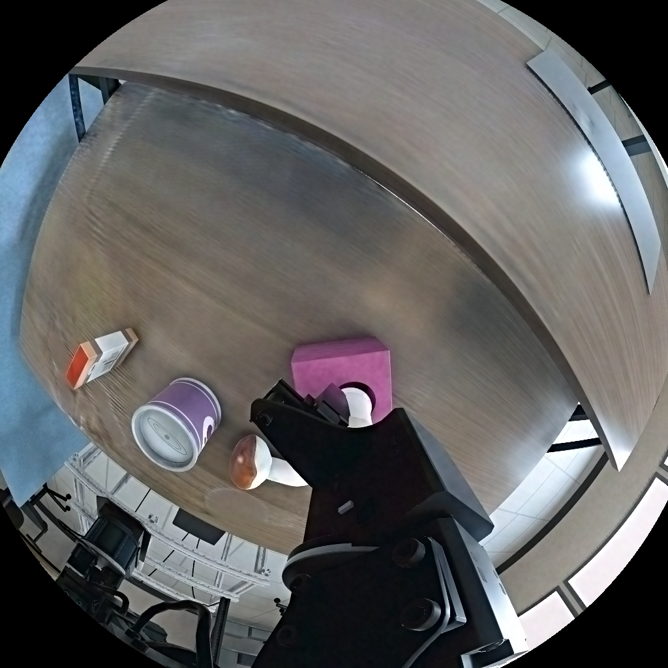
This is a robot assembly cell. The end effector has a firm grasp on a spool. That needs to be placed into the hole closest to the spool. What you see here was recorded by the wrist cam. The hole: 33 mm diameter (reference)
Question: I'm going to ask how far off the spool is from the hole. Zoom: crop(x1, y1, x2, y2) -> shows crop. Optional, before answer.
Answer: crop(280, 360, 380, 460)
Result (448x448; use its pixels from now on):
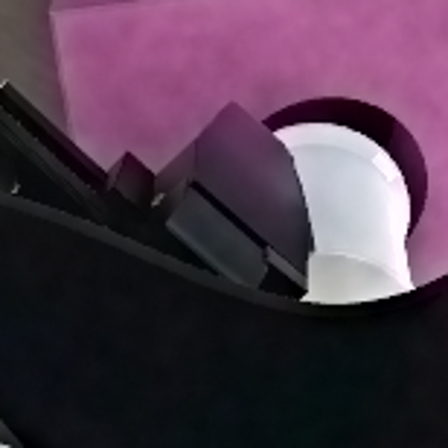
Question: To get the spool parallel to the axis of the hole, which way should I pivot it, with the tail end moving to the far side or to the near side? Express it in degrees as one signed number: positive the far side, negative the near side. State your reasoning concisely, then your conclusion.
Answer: Leading end at (314, 211)
20 mm back along its center line: (315, 264)
If it were straight, that would be at (331, 276)
The difference has a component of 14.2 px to the near side
At about 5.95 px/mm, that's 14.2 / 5.95 = 2.4 mm
Its tail end leans asin(2.4 / 20) = 7° that way, so its leading end points to the far side
Answer: 7
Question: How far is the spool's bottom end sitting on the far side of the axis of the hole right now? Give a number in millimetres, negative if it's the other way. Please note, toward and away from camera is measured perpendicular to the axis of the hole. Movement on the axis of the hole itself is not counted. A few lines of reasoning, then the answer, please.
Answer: Leading end at (314, 211), hole at (325, 193)
Gap along the axis ≈ 2.5 mm
Pushed straight in, it lands at (312, 204)
Its miss has a component of 6.8 px to the far side
Scale that way ≈ 5.51 px/mm
Offset = 6.8 / 5.51 = 1.2 mm
Answer: 1.2
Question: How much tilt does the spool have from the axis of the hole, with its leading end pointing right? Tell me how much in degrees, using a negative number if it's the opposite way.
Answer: 5
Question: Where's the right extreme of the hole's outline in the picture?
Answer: (425, 164)
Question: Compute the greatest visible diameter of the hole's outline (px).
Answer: 207 px
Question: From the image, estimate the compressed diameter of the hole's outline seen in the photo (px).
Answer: 181 px
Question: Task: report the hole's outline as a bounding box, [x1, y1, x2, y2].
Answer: [222, 97, 427, 282]
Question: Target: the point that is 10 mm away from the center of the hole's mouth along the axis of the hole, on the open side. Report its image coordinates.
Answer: (334, 222)
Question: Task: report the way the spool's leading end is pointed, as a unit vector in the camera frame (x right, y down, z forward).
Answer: [0.06, -0.11, 0.99]
